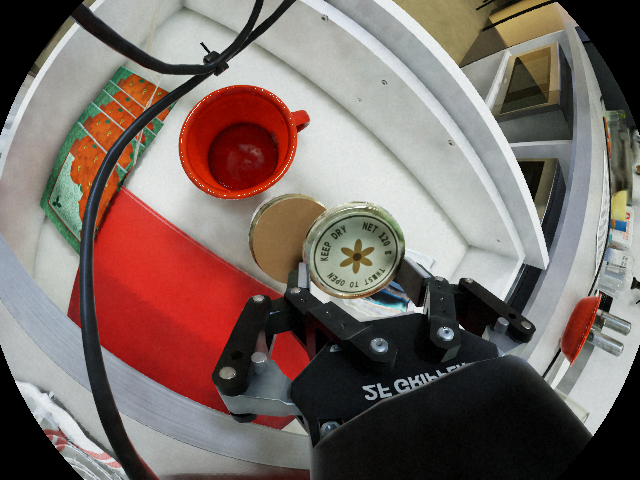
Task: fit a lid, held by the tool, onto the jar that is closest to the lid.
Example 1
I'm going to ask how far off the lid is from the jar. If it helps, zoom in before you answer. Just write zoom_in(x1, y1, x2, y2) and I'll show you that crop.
zoom_in(170, 90, 460, 380)
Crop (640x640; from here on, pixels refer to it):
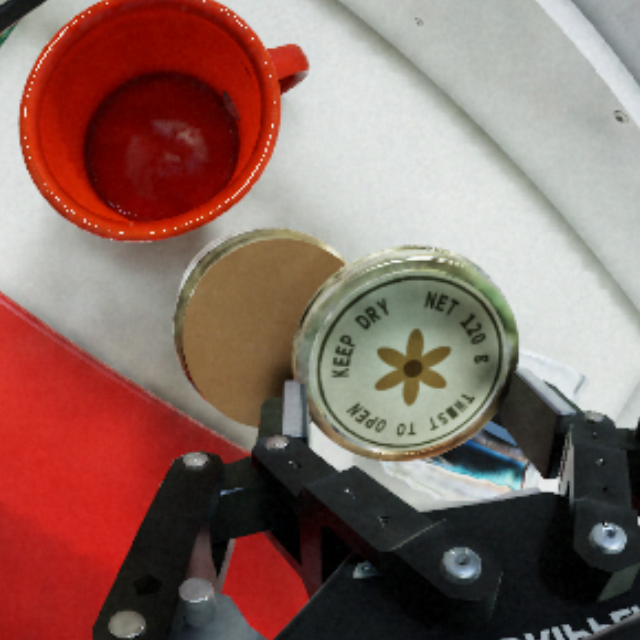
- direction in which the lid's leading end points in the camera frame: [-0.07, -0.38, 0.92]
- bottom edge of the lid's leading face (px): (398,451)
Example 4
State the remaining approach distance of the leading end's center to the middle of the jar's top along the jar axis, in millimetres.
Can't tell exactly at this size: about 14 to 33 mm. A closer look would help.
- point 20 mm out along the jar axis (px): (292,350)
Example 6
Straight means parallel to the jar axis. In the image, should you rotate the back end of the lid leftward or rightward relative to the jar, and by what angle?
Rightward, 11°
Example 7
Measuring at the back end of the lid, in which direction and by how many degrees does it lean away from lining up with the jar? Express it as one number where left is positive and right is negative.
+11°
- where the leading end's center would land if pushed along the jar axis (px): (383,343)
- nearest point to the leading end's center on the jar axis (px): (293,352)
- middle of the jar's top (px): (281,337)
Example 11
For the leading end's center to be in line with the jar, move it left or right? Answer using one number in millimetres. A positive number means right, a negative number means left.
-37.1
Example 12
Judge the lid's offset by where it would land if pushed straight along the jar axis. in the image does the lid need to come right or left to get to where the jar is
left
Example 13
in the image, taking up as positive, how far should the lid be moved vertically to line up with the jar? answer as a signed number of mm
+4.1 mm
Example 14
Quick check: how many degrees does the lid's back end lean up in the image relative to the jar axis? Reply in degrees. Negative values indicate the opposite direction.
-11
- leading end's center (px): (407,357)
